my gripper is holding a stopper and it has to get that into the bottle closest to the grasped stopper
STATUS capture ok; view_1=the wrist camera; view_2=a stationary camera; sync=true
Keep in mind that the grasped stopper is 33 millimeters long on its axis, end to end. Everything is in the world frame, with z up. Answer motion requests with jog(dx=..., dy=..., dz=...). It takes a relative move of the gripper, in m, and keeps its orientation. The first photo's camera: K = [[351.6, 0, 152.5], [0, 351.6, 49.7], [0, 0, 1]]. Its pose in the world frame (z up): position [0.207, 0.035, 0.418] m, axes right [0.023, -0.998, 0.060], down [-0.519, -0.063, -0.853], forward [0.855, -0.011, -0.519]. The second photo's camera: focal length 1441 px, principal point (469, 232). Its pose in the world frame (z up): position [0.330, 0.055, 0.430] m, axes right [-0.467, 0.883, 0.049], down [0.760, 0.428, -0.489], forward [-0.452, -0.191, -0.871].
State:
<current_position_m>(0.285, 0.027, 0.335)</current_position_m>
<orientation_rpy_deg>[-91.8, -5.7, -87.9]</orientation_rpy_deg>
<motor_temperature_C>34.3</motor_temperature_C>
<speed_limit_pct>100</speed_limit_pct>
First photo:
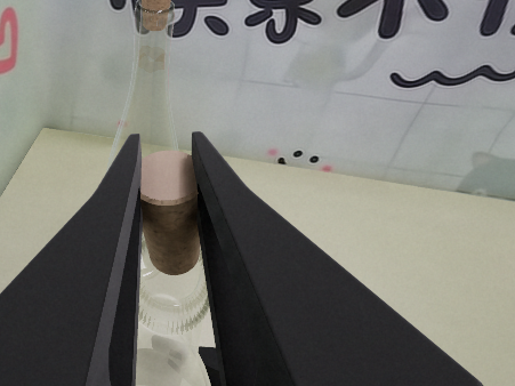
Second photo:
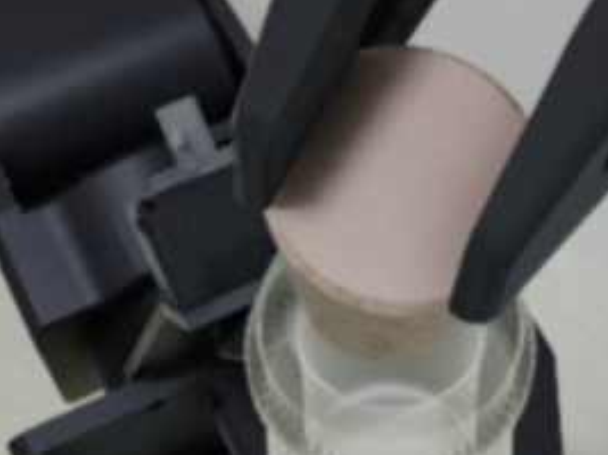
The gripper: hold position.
jog(dx=0.000, dy=0.000, dz=0.000)
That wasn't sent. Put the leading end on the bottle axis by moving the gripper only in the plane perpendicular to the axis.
jog(dx=0.000, dy=0.001, dz=0.000)
